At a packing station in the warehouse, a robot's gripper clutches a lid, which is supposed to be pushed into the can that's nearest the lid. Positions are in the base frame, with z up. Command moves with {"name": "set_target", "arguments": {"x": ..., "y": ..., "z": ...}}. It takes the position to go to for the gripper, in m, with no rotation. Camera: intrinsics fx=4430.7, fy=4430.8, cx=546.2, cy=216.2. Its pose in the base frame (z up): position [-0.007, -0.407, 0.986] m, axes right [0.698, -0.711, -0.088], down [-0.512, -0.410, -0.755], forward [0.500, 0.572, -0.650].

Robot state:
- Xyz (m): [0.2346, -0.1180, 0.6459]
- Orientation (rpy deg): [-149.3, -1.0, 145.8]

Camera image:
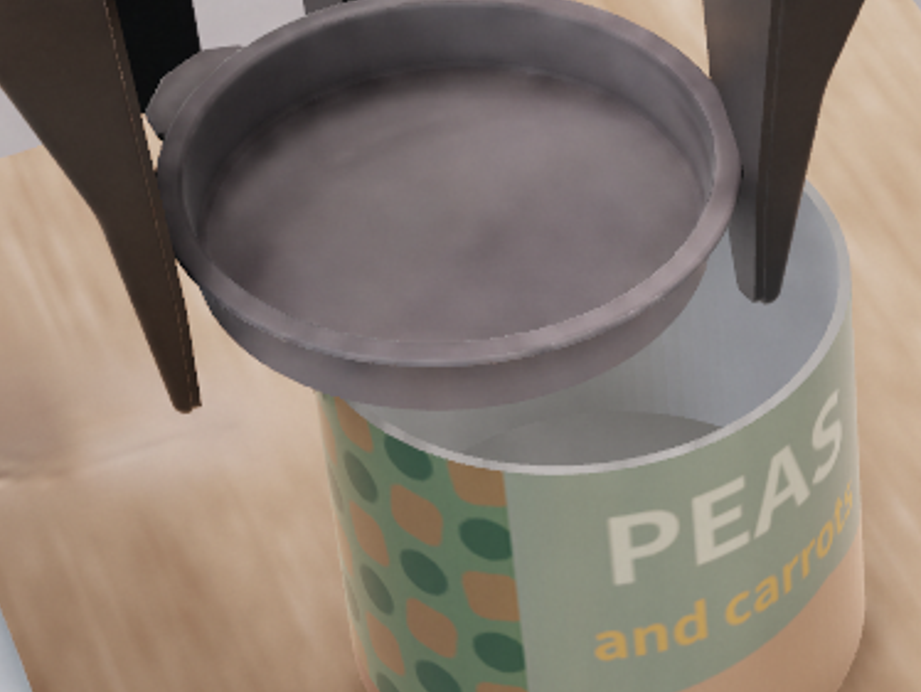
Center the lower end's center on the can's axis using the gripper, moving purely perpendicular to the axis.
{"name": "set_target", "arguments": {"x": 0.2434, "y": -0.1281, "z": 0.6459}}
